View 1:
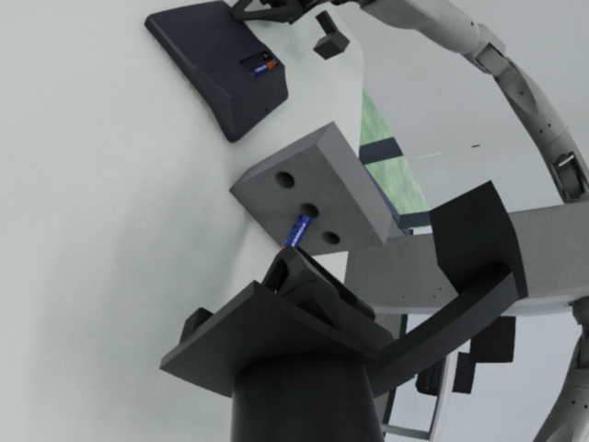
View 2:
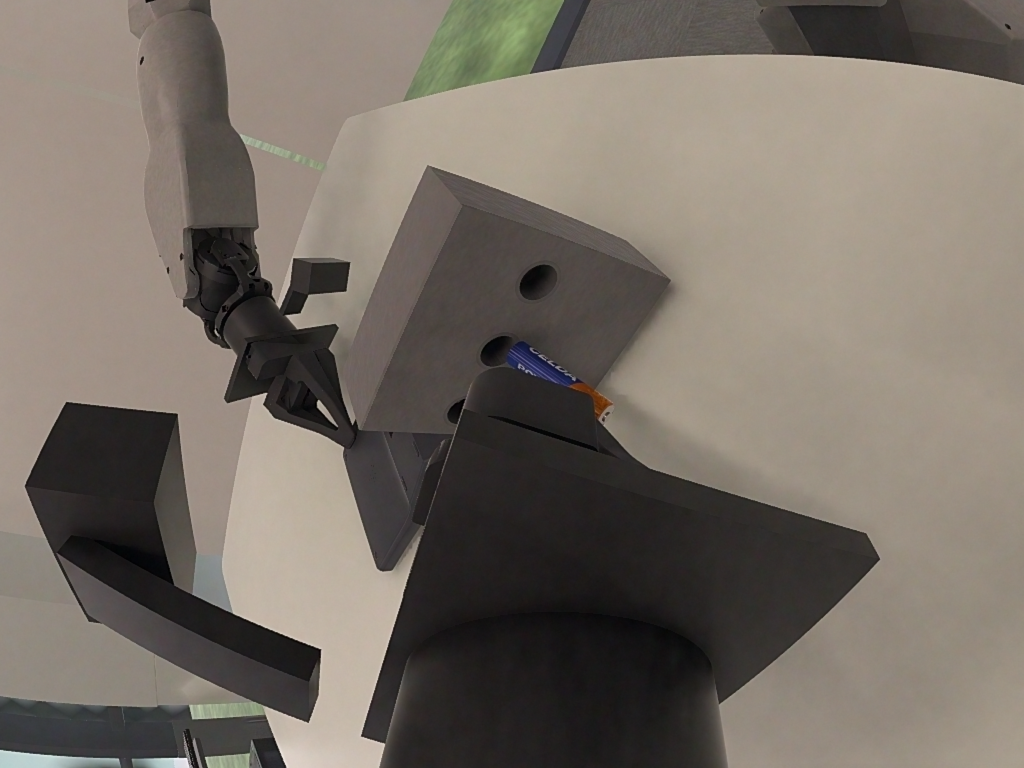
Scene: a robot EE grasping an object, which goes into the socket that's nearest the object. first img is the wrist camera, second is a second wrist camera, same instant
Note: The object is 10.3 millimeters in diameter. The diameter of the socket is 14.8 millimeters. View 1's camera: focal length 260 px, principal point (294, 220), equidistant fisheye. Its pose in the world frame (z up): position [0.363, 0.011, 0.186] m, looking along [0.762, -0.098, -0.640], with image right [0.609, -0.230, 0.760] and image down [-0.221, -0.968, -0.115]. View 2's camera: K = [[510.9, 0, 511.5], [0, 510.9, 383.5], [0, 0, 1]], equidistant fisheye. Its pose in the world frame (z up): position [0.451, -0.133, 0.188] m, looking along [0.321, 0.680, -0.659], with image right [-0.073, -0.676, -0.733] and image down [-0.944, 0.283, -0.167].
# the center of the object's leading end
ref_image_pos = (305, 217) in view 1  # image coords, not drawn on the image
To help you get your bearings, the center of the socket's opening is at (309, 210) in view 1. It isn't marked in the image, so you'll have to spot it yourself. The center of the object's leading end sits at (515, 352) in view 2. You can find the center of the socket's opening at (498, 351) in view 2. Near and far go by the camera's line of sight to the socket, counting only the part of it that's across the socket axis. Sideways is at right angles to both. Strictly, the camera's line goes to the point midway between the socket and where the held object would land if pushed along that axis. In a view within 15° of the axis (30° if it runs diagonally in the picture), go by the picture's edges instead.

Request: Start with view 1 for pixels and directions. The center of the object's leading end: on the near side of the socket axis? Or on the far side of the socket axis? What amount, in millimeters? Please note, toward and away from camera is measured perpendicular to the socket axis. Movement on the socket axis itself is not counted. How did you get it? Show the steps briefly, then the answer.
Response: View 1: leading end at (305, 217), socket at (309, 210)
View 2: leading end at (515, 352), socket at (498, 351)
Let g be the gap along the axis, d the offset away from view 1's camera, and s the offset to the right in view 1
s ≈ 0.0 mm
In view 1 it looks 5.9 mm out along the axis: 0.76 g + 0.65 d = 5.9
In view 2 it looks 5.2 mm across the axis (right is positive): 0.94 d + 0.33 s = 5.2
Solving: g = 3.0 mm, d = 5.5 mm
Answer: far side, 5.5 mm

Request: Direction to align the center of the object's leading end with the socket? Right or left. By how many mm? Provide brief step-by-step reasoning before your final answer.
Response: Leading end at (305, 217), socket at (309, 210)
Gap along the axis ≈ 3.1 mm
Pushed straight in, it lands at (307, 214)
Its miss has a component of 0.1 px left
Scale that way ≈ 1.29 px/mm
Offset = 0.1 / 1.29 = 0.1 mm
Answer: right, 0.1 mm

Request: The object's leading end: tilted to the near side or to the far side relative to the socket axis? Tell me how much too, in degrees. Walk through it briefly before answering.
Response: If it were straight, the object would be seen about 51° from end-on
It's seen about 70° from end-on
Its rear end leans 70 - 51 = 19° to the far side, so its leading end points to the near side
Answer: near side, 19°
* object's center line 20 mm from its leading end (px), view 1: (293, 239)
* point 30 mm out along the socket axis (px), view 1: (293, 239)
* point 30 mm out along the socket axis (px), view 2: (533, 407)
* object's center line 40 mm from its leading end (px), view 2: (597, 410)
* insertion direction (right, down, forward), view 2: [-0.41, -0.67, 0.62]
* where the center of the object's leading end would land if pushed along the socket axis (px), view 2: (512, 347)
